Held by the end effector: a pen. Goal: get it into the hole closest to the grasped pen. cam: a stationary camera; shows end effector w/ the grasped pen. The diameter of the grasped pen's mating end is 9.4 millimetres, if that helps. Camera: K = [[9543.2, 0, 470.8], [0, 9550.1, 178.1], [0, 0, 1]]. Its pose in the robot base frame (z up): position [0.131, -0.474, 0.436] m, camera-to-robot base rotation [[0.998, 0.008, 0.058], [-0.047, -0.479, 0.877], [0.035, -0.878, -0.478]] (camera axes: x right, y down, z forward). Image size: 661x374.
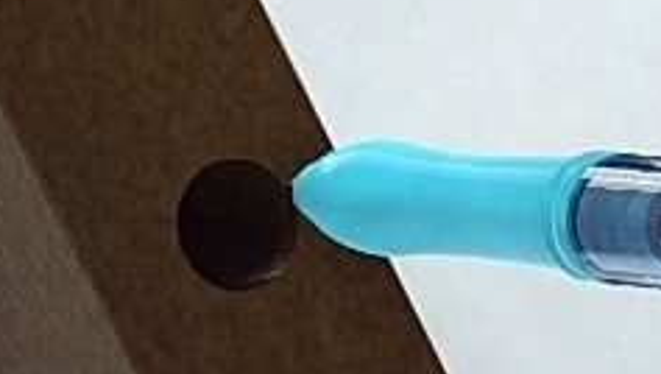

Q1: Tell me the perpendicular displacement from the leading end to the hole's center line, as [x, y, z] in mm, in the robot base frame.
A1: [0.8, -0.8, -1.8]
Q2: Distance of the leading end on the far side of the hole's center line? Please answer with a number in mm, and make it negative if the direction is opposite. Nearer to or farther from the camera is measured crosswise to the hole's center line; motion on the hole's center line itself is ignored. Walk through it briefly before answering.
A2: Leading end at (284, 188), hole at (237, 225)
Gap along the axis ≈ 10.8 mm
Pushed straight in, it lands at (227, 201)
Its miss has a component of 4.1 px closer to the camera
Scale that way ≈ 10.63 px/mm
Offset = 4.1 / 10.63 = 0.4 mm
So: -0.4
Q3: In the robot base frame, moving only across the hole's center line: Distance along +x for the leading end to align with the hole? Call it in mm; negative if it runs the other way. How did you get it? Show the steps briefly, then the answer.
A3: Move down in the image ≈ 2.1 mm, along [0.23, -0.48, -0.85]
Move farther from the camera ≈ 0.4 mm, along [0.88, 0.47, -0.02]
x: 2.1 × 0.23 + 0.4 × 0.88 = 0.8 mm
So: 0.8
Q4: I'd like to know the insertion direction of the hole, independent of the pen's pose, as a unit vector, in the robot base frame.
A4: [-0.41, 0.75, -0.53]
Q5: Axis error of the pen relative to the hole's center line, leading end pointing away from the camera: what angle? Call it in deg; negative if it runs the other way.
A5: -1
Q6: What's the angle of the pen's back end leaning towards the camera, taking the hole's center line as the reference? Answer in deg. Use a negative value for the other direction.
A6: -1
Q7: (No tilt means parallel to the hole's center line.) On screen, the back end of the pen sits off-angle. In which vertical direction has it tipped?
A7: Down
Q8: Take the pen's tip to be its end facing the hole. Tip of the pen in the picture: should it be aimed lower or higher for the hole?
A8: lower
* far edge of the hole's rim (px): (295, 211)
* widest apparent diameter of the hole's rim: 134 px
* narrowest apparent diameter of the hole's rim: 119 px
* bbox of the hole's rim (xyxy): [177, 159, 297, 291]
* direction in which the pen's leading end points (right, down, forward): [-0.50, -0.04, 0.87]
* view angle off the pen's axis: 29 degrees
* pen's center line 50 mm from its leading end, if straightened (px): (565, 122)
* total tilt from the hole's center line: 9 degrees
